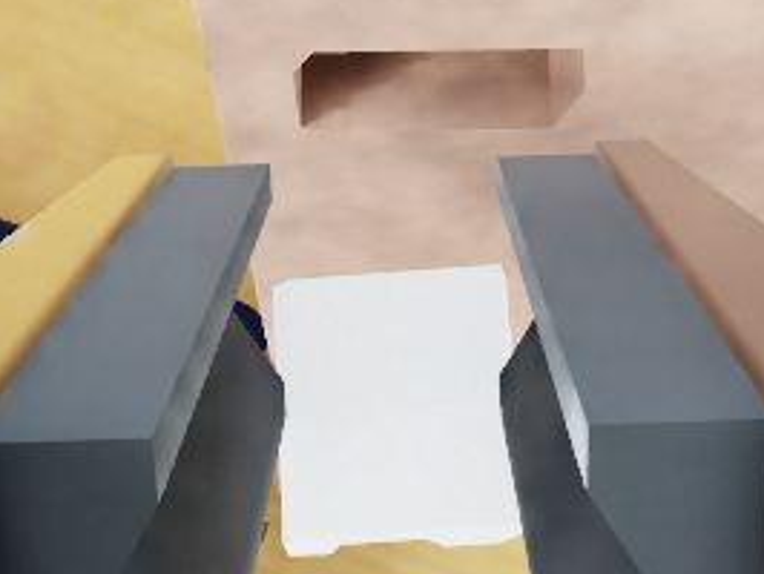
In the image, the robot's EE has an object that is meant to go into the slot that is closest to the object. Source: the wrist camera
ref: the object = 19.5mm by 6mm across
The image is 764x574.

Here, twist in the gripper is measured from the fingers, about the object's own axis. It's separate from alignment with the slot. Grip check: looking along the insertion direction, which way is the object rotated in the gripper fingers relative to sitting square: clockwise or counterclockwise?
Counterclockwise
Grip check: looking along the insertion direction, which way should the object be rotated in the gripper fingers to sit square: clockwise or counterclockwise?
Clockwise
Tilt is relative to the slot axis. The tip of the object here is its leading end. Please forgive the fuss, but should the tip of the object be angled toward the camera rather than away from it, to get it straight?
No
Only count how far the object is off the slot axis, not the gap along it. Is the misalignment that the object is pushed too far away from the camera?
Yes
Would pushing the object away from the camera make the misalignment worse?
Yes
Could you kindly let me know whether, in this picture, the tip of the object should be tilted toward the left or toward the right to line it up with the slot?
The tip should be tilted toward the right.
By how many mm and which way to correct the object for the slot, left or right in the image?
4 mm right
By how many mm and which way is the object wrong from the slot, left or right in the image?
4 mm left
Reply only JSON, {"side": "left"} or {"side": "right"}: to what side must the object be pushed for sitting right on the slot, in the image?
{"side": "right"}
